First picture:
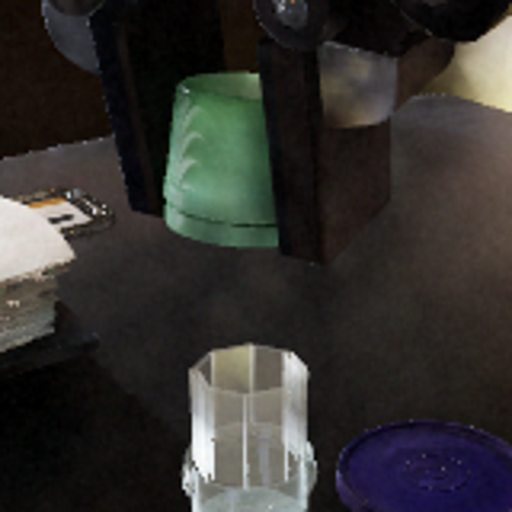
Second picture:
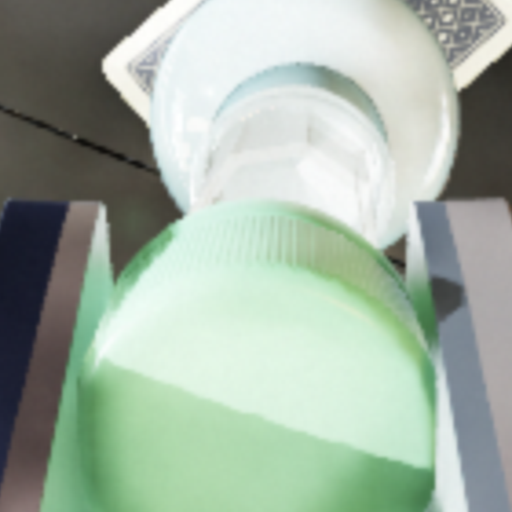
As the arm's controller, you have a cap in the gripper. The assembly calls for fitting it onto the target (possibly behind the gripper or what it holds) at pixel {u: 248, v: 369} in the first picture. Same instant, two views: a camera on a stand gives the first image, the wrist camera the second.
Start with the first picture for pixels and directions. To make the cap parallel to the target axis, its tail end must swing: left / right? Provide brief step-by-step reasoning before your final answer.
Leading end at [242, 222]
20 mm back along its center line: [257, 101]
If it were straight, that would be at [247, 101]
The difference has a component of 10.4 px right
At about 6.61 px/mm, that's 10.4 / 6.61 = 1.6 mm
Its tail end leans asin(1.6 / 20) = 5° that way, so its leading end points left
Answer: Left
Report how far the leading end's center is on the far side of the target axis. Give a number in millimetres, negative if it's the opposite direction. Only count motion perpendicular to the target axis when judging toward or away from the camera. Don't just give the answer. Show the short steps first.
The first picture: leading end at [242, 222], target at [248, 369]
The second picture: leading end at [260, 342], target at [283, 235]
Let g be the gap along the axis, d the offset away from the first picture's camera, and s the offset to the right in the first picture
s ≈ -1.3 mm
In the first picture it looks 24.0 mm out along the axis: 0.89 g + 0.46 d = 24.0
In the second picture it looks 9.2 mm out along the axis: 0.28 g - 0.68 d - 0.68 s = 9.2
Solving: g = 27.4 mm, d = -0.9 mm
Answer: -0.9
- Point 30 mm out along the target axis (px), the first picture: [251, 205]
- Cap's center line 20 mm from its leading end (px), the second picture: [258, 435]
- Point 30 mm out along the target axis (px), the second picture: [265, 336]
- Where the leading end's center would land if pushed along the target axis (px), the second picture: [278, 248]
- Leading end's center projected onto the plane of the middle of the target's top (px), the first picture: [241, 372]
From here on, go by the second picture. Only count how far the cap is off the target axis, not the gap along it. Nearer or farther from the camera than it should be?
farther
